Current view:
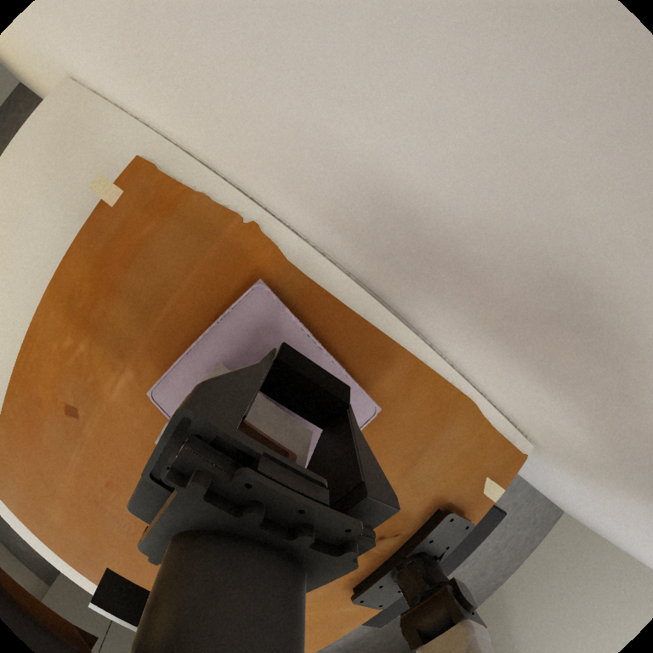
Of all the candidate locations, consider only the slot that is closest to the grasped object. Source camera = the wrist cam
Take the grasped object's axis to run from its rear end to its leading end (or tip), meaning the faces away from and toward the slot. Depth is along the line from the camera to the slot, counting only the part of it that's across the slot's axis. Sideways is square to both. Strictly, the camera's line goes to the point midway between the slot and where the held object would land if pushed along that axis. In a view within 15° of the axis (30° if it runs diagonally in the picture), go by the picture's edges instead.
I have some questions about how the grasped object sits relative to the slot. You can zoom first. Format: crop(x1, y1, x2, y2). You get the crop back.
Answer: crop(170, 330, 350, 510)
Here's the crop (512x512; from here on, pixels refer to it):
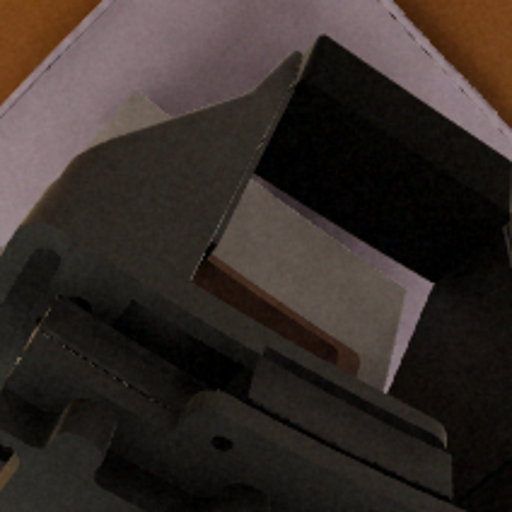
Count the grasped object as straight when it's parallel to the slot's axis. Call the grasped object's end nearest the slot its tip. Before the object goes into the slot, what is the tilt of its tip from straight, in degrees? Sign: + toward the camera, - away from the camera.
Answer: -3°
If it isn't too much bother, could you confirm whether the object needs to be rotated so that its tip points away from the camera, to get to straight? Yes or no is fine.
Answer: No
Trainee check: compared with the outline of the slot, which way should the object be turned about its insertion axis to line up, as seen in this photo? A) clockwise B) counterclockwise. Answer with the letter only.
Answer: A
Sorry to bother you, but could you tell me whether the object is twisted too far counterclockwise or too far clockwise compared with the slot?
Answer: Counterclockwise
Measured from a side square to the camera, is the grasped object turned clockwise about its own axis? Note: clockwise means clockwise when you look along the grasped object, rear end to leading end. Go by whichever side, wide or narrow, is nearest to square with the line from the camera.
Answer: no
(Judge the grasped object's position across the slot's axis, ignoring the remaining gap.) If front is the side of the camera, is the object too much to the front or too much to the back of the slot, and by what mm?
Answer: Too much to the back, 23.8 mm.
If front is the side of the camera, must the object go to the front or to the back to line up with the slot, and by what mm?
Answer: To the front, 23.8 mm.
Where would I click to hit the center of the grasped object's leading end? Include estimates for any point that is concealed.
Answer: (345, 198)
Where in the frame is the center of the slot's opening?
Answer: (228, 319)
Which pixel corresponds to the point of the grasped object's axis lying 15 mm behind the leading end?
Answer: (385, 157)
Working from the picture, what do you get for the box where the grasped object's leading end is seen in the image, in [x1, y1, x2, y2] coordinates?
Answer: [232, 107, 443, 288]
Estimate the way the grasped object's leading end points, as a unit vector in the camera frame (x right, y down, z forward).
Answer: [-0.61, 0.68, 0.40]
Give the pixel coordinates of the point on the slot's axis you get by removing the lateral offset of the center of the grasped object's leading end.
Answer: (297, 252)
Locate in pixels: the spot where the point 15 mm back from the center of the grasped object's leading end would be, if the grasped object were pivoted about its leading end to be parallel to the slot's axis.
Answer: (388, 156)
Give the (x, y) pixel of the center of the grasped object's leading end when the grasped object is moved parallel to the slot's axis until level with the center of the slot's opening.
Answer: (278, 264)
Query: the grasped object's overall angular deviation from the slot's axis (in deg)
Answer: 3
